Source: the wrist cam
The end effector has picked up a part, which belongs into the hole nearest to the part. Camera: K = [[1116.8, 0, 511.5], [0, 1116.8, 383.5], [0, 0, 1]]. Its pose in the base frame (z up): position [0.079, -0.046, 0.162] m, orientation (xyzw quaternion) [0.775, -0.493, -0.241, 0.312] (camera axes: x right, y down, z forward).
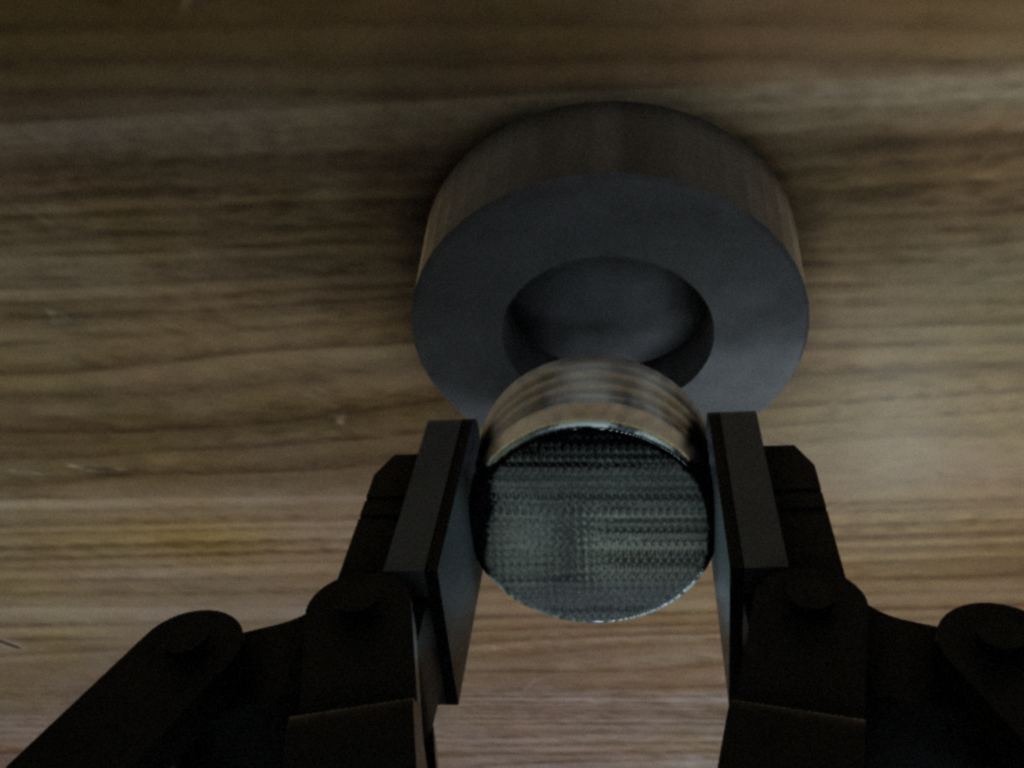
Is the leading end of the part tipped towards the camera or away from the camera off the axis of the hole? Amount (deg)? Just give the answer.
Away, 16 degrees
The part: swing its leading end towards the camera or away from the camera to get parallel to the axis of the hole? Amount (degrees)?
Towards, 16 degrees
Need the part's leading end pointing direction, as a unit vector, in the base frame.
[-0.24, -0.13, -0.96]
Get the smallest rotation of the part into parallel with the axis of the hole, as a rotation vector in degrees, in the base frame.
[8, -14, 0]
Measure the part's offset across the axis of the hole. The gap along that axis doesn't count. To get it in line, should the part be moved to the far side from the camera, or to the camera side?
To the far side from the camera, 5.0 mm.
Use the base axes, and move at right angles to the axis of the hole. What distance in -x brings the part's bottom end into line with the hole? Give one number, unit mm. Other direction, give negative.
3.7
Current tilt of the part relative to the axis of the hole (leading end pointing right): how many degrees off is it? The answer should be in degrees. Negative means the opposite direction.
1
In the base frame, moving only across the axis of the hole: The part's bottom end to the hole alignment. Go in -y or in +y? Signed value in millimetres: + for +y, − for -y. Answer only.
-3.8
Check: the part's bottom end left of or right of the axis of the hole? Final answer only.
Left
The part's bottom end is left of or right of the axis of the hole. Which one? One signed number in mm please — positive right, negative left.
-1.8
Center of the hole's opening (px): [607, 337]
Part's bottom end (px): [594, 455]
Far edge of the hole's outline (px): [605, 409]
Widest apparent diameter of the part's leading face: 231 px
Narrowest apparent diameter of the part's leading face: 190 px
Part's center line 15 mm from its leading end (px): [591, 515]
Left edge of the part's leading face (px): [480, 452]
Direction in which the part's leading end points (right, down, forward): [0.09, -0.50, 0.86]
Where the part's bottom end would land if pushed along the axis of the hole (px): [597, 316]
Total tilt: 16 degrees
